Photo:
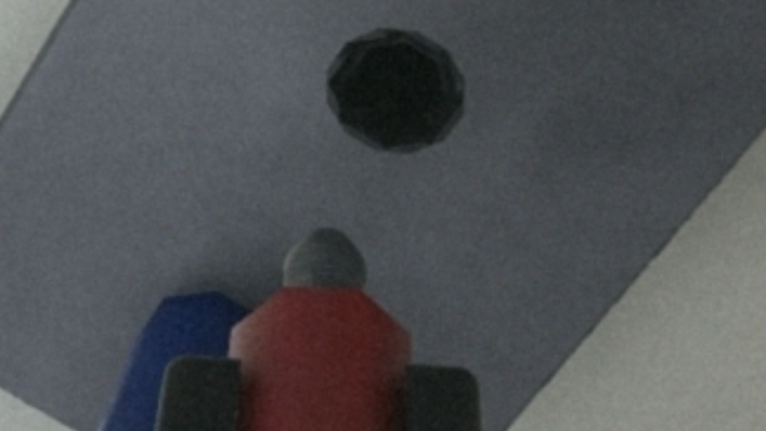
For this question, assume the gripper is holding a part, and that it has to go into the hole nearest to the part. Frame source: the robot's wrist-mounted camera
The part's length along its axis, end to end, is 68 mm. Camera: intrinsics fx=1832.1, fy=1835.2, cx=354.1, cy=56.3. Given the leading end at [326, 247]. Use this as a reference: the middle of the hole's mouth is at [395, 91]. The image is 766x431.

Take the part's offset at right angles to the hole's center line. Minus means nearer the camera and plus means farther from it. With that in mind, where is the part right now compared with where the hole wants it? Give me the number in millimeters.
+6.3 mm
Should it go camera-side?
Yes.
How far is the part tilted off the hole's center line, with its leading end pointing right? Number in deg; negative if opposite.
-7
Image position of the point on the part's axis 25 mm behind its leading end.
[318, 409]
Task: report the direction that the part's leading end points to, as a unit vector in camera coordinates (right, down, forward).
[0.02, -0.47, 0.88]
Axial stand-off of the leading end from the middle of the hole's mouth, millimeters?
23.1 mm
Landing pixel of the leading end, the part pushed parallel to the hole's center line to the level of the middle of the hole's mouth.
[359, 134]
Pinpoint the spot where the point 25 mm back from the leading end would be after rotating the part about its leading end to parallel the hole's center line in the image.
[282, 402]
